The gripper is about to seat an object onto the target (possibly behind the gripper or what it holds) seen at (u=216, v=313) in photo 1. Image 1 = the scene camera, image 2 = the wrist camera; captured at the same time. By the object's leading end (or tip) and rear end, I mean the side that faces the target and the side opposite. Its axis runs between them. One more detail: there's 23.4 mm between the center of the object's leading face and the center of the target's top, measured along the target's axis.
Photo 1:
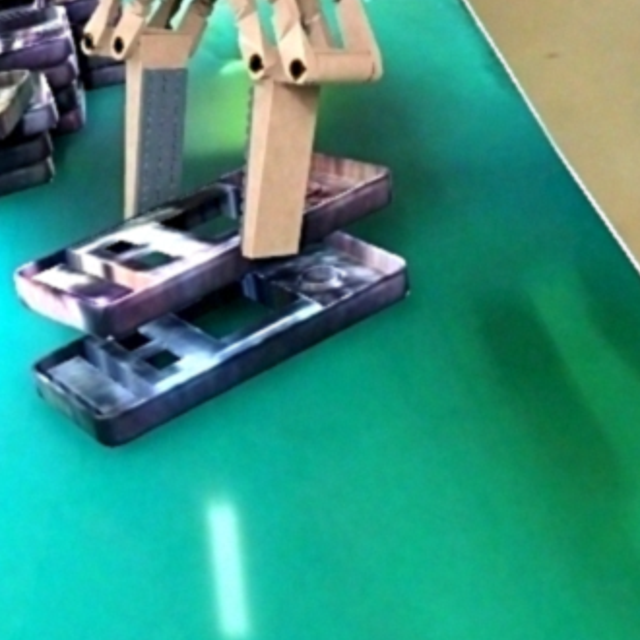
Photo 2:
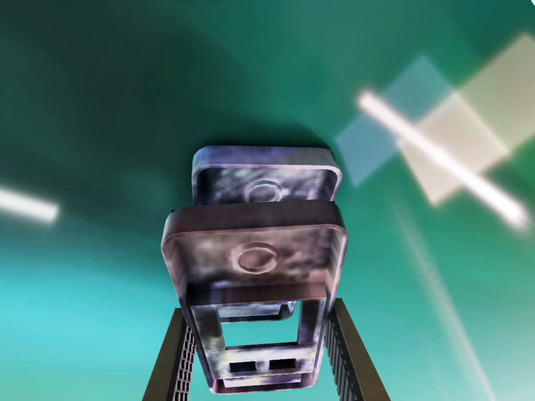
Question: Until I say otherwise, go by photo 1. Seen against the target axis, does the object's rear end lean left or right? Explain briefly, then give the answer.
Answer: Leading end at (209, 252)
10 mm back along its center line: (204, 225)
If it were straight, that would be at (203, 226)
The difference has a component of 1.2 px right
At about 2.95 px/mm, that's 1.2 / 2.95 = 0.4 mm
Its rear end leans asin(0.4 / 10) = 2° that way, so its leading end points left
Answer: right
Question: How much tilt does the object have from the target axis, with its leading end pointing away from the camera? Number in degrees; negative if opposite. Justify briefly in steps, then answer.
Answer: If it were straight, the object would be seen about 64° from end-on
It's seen about 68° from end-on
Its rear end leans 68 - 64 = 4° away from the camera, so its leading end points towards the camera
Answer: -4
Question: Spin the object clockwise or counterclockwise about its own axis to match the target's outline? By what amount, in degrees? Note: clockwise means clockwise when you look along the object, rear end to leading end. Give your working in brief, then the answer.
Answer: Across its leading end, its midline runs from (58, 323) to (344, 188)
Matched to the target, that would run from (46, 317) to (359, 192)
So it's rolled about 7° counterclockwise
Answer: 7 deg clockwise
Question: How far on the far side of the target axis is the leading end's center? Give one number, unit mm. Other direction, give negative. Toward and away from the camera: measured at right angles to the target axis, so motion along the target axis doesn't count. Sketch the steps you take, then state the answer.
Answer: Photo 1: leading end at (209, 252), target at (216, 313)
Photo 2: leading end at (259, 309), target at (255, 266)
Let g be the gap along the axis, d the offset away from photo 1's camera, and s the offset to the right in photo 1
s ≈ 2.1 mm
In photo 1 it looks 21.3 mm out along the axis: 0.88 g + 0.48 d = 21.3
In photo 2 it looks -0.1 mm across the axis (right is positive): -0.8 d + 0.59 s = -0.1
Solving: g = 23.3 mm, d = 1.7 mm
Answer: 1.7
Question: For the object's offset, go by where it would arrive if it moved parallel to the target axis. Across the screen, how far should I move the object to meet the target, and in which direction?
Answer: 2.1 mm to the left
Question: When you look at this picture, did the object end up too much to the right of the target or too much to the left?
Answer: right
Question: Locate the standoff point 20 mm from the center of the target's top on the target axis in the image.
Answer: (205, 264)
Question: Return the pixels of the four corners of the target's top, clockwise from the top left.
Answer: (21, 364), (315, 219), (416, 261), (100, 424)
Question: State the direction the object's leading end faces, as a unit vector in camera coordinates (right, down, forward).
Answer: [0.22, 0.91, 0.36]
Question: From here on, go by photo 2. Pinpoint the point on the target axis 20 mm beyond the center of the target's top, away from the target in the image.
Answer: (259, 304)
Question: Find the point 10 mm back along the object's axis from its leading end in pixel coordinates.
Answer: (260, 331)
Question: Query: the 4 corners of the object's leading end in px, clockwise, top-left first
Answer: (163, 205), (342, 195), (311, 365), (213, 372)
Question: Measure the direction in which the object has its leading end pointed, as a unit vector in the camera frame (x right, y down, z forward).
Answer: [-0.07, -0.68, 0.73]
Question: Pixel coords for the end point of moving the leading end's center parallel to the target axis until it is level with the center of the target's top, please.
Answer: (255, 263)
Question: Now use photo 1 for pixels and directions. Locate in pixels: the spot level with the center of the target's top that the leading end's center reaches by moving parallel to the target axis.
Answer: (222, 310)
